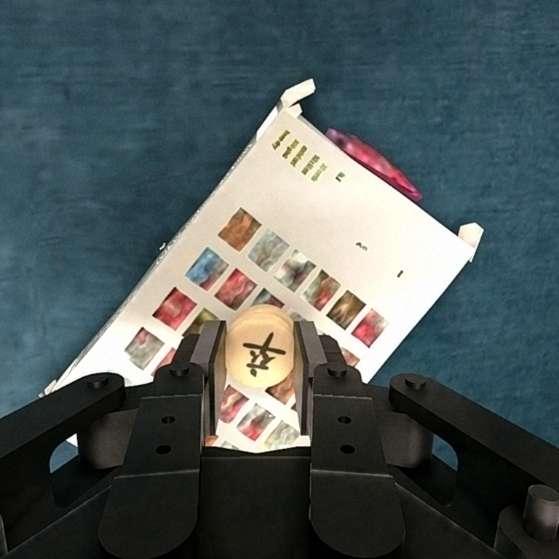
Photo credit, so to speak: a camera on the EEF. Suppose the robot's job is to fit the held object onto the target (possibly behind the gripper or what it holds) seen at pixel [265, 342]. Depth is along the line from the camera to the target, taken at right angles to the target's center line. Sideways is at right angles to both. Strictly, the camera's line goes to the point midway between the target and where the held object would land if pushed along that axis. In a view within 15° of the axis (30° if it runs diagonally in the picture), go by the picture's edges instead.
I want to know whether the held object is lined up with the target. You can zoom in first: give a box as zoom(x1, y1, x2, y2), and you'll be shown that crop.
zoom(190, 270, 330, 410)
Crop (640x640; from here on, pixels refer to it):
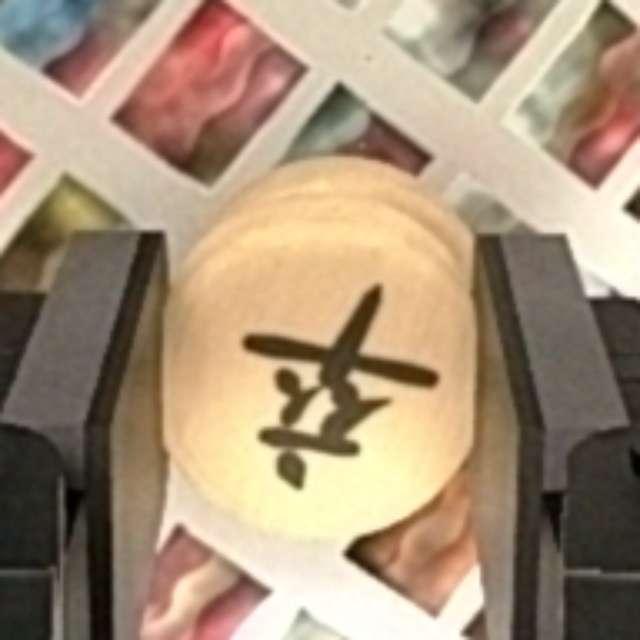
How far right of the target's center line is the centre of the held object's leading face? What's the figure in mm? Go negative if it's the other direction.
-2
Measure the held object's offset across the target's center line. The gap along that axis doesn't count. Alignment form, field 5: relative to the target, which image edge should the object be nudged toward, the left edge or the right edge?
Right edge
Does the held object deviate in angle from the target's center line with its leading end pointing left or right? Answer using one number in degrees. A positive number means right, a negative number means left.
8
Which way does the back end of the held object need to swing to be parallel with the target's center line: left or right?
Right
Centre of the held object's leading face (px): [320, 343]
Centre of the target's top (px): [347, 333]
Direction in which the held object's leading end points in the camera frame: [-0.03, -0.18, 0.98]
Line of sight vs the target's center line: 19°
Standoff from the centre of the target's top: 2 mm
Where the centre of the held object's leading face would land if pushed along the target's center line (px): [317, 336]
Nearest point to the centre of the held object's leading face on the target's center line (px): [350, 340]
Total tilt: 8°
